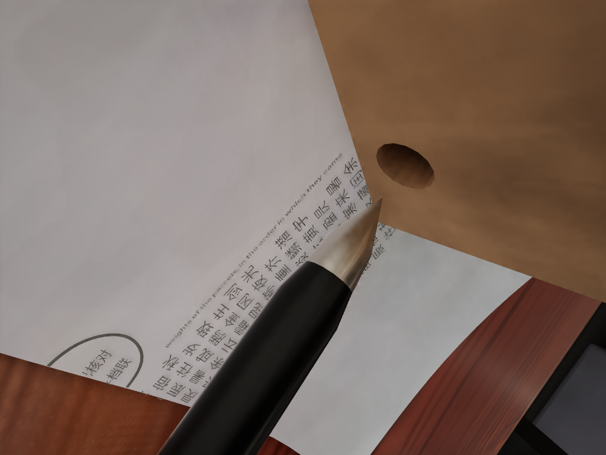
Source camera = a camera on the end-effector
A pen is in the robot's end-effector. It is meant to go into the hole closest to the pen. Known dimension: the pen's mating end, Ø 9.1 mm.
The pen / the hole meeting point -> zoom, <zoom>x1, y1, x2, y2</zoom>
<zoom>210, 100, 540, 430</zoom>
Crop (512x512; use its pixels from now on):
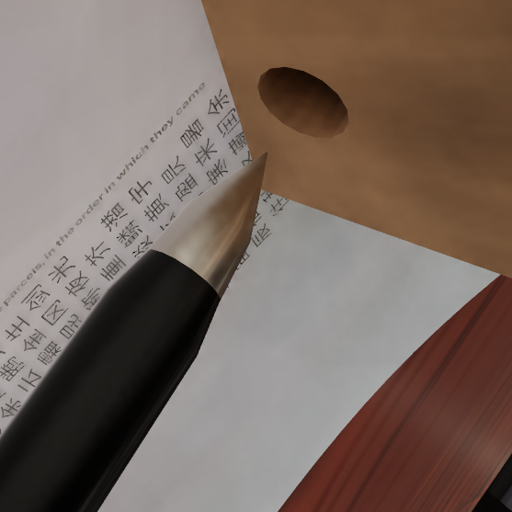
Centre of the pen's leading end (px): [267, 151]
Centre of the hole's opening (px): [301, 103]
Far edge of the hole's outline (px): [286, 126]
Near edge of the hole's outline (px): [318, 78]
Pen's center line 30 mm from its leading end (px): [82, 423]
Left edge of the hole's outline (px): [259, 77]
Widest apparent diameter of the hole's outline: 99 px
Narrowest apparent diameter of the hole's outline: 56 px
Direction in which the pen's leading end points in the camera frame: [0.57, -0.77, 0.30]
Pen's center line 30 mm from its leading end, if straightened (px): [85, 425]
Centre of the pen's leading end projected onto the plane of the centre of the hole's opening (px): [298, 104]
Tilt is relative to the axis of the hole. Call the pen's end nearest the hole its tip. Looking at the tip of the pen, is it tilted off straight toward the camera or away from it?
Toward
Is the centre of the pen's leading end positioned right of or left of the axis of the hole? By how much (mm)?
Left, 0.2 mm
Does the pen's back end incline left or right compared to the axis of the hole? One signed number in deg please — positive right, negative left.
-1
